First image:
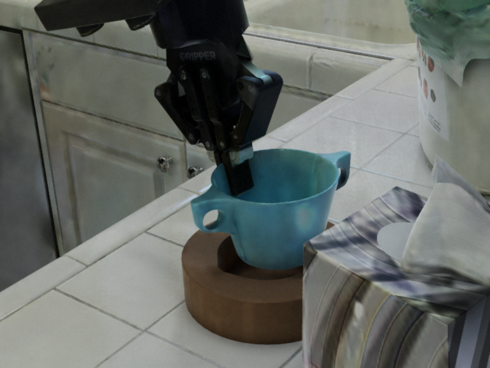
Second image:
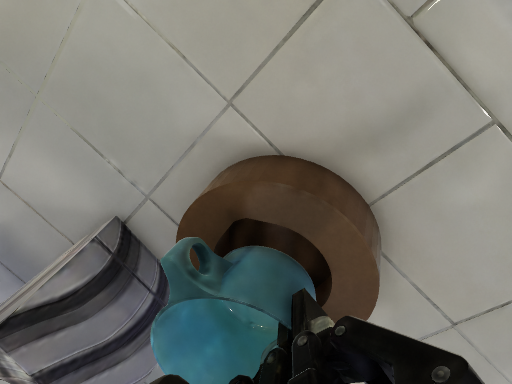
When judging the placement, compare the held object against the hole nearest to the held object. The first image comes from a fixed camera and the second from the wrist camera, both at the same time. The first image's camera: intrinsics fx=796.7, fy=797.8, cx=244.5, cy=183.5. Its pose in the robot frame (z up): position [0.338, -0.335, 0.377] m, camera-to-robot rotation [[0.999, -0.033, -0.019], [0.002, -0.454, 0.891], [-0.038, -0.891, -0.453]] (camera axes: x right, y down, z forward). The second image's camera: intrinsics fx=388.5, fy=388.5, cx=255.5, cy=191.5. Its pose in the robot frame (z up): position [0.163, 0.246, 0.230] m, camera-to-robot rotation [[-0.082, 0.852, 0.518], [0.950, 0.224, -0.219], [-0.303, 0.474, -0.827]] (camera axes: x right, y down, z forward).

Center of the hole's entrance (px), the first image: x=268, y=251
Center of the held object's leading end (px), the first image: x=278, y=248
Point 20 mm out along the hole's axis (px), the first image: x=267, y=229
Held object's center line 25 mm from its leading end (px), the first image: x=277, y=221
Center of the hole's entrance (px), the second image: x=269, y=274
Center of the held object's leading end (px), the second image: x=265, y=285
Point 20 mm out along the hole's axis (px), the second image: x=261, y=295
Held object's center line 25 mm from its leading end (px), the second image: x=254, y=312
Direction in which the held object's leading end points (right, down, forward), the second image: [0.29, -0.46, 0.84]
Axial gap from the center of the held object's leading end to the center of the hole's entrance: 3.0 mm
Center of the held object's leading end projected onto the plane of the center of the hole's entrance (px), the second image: x=266, y=282
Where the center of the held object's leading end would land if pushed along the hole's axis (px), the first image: x=278, y=251

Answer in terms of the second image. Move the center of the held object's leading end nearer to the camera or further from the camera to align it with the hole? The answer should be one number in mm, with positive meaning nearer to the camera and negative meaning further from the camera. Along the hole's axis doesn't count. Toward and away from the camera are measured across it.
+8.0

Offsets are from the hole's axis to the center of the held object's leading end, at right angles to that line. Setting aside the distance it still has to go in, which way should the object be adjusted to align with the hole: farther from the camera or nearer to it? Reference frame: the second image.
Nearer

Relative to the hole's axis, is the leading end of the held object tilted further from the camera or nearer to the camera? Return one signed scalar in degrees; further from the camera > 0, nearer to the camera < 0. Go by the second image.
+1
